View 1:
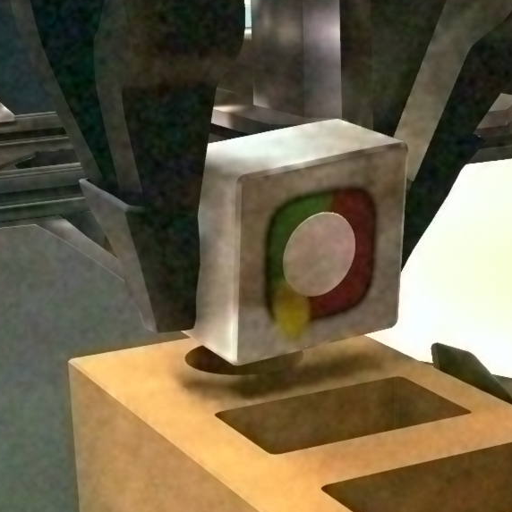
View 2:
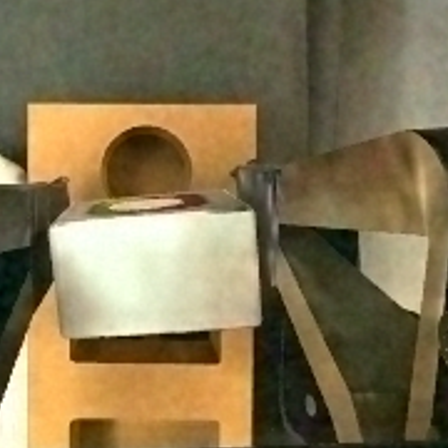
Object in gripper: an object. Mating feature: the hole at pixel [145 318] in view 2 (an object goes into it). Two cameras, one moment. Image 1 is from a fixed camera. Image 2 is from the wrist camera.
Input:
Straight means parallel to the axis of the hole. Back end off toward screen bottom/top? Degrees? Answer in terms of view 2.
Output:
Toward screen bottom, 5.7°
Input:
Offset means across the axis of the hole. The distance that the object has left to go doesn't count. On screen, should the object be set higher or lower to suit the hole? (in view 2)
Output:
lower
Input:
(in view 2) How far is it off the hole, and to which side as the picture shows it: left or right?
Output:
1.6 mm to the right
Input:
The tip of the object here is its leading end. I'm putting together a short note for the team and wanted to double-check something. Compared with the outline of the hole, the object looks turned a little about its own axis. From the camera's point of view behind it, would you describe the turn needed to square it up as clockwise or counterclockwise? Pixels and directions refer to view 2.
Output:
Clockwise
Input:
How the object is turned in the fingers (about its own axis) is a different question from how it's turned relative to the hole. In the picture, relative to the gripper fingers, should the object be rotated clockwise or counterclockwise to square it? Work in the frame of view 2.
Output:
It should be rotated clockwise.
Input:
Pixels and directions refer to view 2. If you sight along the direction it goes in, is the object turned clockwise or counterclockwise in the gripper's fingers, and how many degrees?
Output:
Counterclockwise, 2.0 degrees
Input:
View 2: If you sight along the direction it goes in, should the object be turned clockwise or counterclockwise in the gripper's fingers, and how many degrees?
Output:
Clockwise, 2.0 degrees
